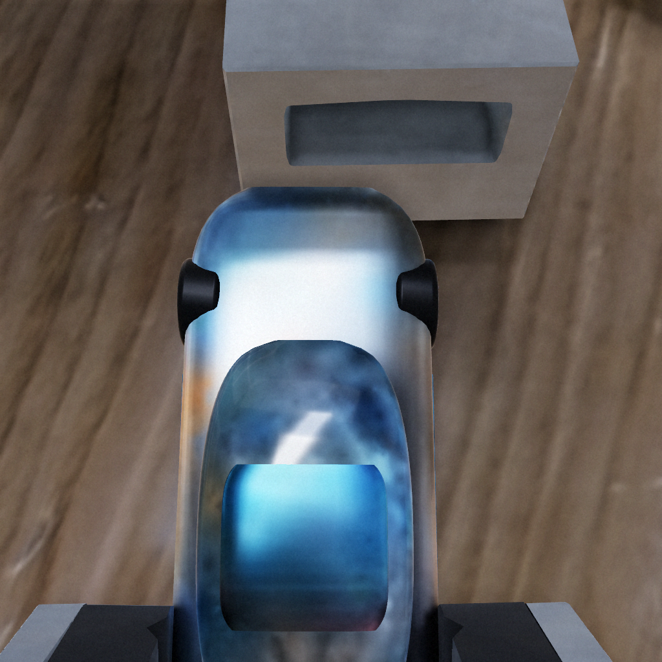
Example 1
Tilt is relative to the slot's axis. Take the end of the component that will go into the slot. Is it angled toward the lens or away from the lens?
Toward the lens

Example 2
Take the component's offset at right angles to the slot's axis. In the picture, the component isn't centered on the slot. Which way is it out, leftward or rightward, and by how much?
Leftward, 12.4 mm

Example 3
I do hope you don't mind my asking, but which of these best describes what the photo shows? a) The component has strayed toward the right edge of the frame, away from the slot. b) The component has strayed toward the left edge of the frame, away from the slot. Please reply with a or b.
b

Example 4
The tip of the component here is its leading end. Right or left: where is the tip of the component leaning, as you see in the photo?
right

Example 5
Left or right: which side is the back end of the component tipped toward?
Left

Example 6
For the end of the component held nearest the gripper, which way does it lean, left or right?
left

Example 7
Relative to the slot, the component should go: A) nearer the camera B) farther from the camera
B
